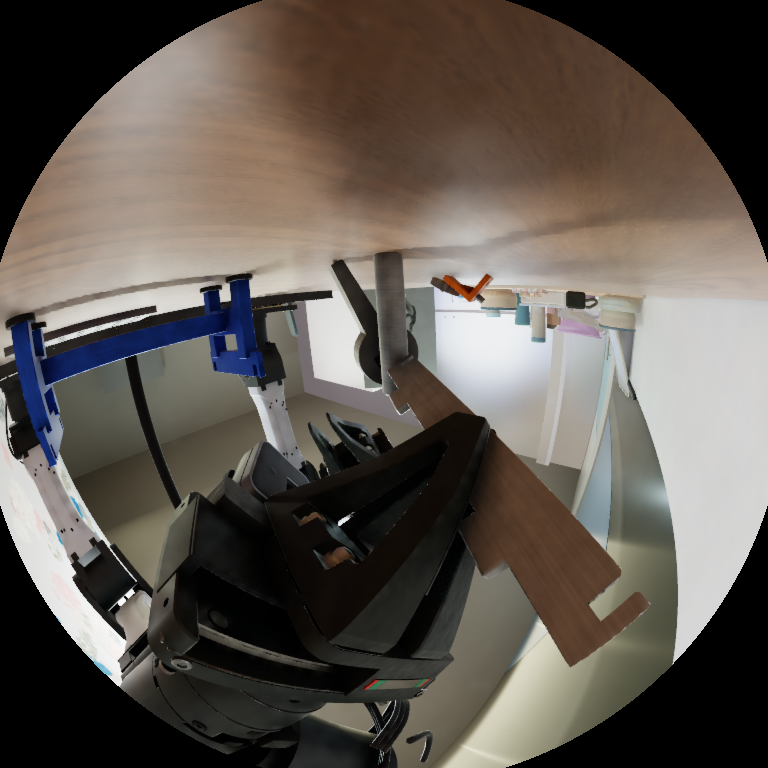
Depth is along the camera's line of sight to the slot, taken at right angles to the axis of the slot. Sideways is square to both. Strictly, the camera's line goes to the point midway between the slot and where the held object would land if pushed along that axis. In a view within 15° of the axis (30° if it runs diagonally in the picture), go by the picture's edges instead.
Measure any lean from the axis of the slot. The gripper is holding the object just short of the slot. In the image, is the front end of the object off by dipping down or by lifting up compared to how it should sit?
up
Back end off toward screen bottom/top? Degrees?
Toward screen bottom, 7°
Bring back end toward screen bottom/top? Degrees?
Toward screen top, 7°
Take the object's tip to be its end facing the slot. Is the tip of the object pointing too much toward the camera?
No
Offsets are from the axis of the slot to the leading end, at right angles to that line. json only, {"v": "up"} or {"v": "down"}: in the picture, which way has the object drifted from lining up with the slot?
{"v": "down"}
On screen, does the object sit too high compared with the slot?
No
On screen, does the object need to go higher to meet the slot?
Yes
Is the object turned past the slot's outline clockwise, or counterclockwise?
counterclockwise
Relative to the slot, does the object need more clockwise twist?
Yes.
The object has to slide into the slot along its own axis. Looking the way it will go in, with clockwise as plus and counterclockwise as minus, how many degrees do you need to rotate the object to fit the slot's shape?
+7°
